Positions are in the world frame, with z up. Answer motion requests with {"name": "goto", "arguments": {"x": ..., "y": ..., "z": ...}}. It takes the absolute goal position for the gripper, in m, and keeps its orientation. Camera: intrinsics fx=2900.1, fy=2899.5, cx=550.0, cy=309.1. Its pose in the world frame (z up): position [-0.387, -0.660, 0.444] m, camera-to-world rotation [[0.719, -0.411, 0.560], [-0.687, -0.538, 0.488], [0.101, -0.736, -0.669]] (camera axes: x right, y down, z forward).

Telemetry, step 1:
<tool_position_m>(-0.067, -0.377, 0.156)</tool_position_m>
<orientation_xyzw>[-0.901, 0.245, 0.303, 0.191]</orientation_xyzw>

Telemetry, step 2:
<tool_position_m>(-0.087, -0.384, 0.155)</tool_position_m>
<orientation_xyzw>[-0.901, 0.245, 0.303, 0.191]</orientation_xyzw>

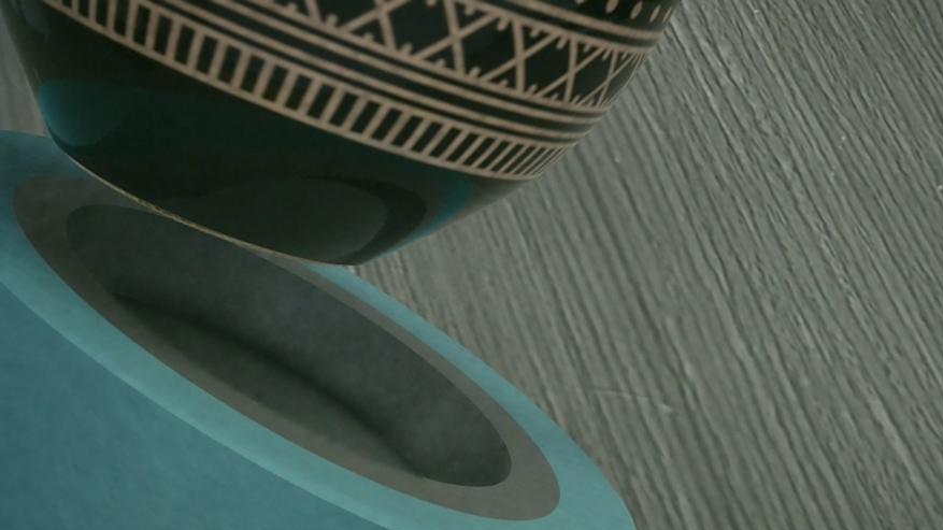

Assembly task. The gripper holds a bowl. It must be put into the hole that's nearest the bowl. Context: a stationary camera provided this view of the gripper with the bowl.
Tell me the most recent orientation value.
[-0.901, 0.245, 0.303, 0.191]
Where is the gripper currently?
(-0.087, -0.384, 0.155)
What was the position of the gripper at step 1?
(-0.067, -0.377, 0.156)
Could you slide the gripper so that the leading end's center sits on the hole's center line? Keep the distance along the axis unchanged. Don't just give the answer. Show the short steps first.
Now at (-0.087, -0.384, 0.155)
Move by (0.014, -0.016, -0.010)
x: -0.087 + 0.014 = -0.073
y: -0.384 - 0.016 = -0.400
z: 0.155 - 0.010 = 0.145
Final answer: {"name": "goto", "arguments": {"x": -0.073, "y": -0.400, "z": 0.145}}
